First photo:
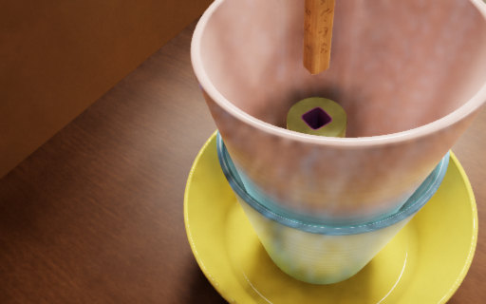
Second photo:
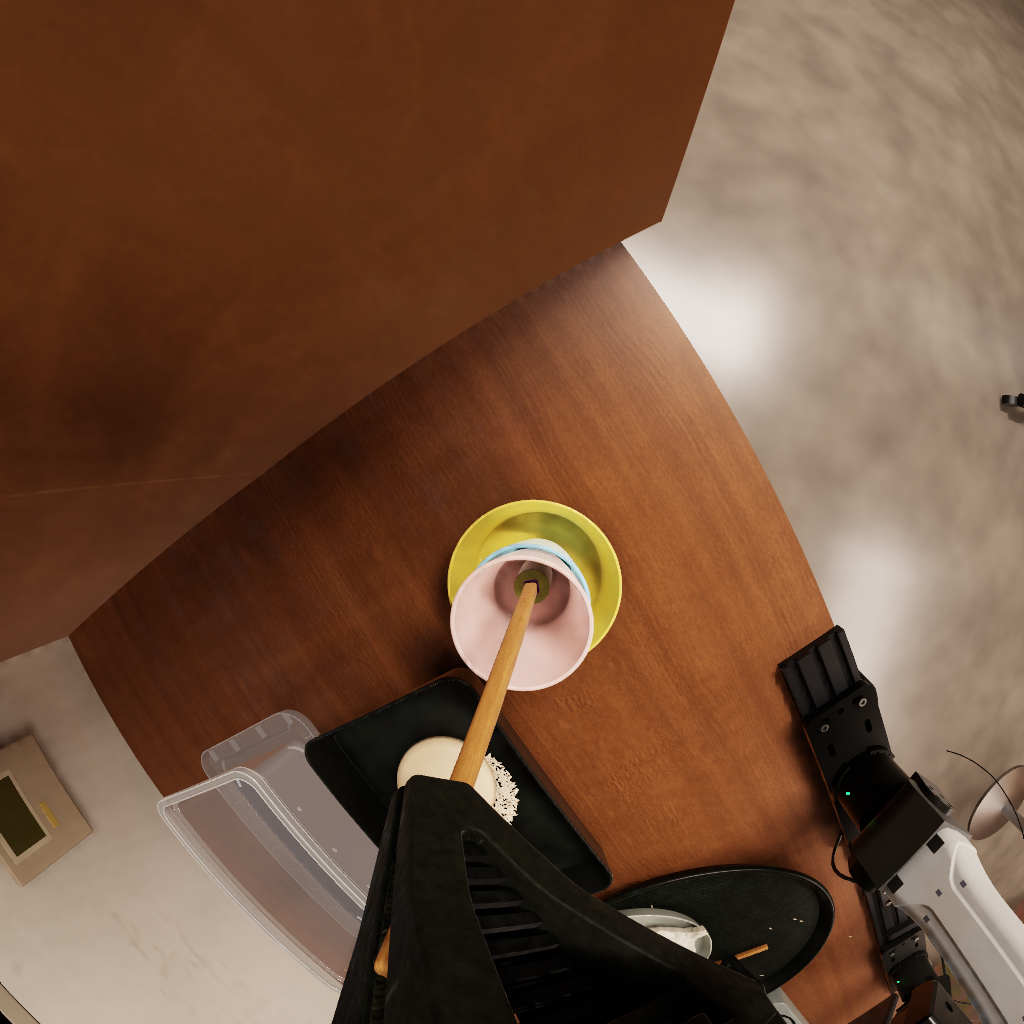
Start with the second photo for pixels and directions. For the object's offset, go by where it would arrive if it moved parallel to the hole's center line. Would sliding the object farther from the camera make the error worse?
No
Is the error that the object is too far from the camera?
No
